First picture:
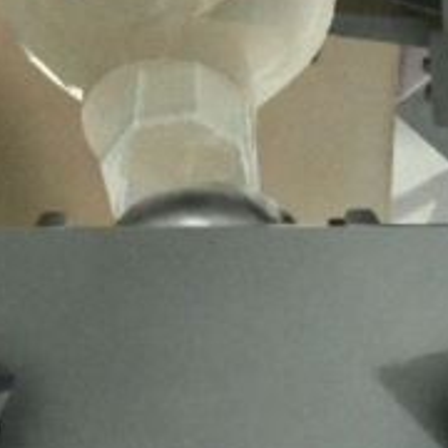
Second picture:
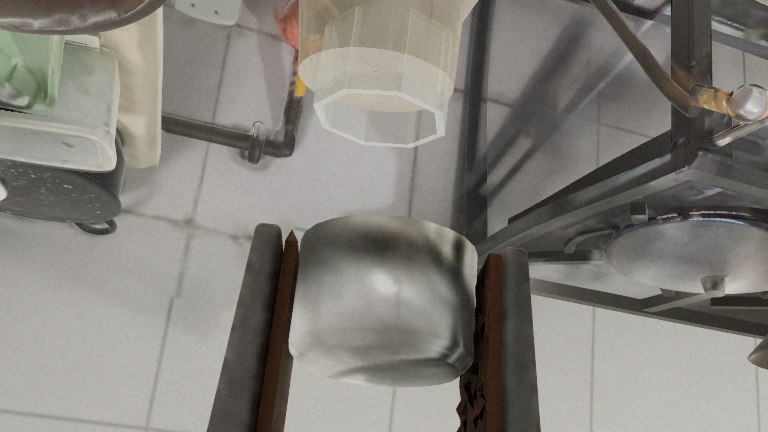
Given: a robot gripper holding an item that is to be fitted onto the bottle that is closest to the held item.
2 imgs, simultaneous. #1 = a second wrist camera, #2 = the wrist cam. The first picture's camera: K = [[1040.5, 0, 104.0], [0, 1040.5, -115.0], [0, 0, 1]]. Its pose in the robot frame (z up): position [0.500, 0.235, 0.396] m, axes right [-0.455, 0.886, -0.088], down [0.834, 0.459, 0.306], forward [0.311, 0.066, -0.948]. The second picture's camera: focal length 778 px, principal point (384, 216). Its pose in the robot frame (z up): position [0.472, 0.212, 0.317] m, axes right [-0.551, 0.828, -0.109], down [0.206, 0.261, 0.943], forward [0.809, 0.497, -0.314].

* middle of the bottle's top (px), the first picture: (180, 181)
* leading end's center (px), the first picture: (207, 286)
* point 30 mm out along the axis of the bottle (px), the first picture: (175, 318)
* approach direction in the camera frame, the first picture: [0.09, -0.31, 0.95]
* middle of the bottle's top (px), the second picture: (380, 121)
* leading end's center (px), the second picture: (388, 252)
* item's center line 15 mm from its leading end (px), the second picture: (381, 337)
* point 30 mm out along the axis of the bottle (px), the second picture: (361, 282)
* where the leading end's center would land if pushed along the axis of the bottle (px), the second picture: (403, 123)
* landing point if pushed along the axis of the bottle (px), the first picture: (206, 180)
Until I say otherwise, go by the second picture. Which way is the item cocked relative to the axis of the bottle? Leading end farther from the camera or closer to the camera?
farther
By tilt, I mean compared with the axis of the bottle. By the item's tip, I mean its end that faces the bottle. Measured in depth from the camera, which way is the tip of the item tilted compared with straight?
Away from the camera
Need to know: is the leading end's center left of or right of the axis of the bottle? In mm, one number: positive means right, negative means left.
4.0
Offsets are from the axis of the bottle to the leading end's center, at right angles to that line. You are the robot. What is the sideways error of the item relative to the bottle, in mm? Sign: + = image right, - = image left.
+4.0 mm
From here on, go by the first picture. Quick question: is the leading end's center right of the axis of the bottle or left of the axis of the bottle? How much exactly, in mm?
4.0 mm right
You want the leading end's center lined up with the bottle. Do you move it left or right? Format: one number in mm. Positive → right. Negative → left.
-4.0
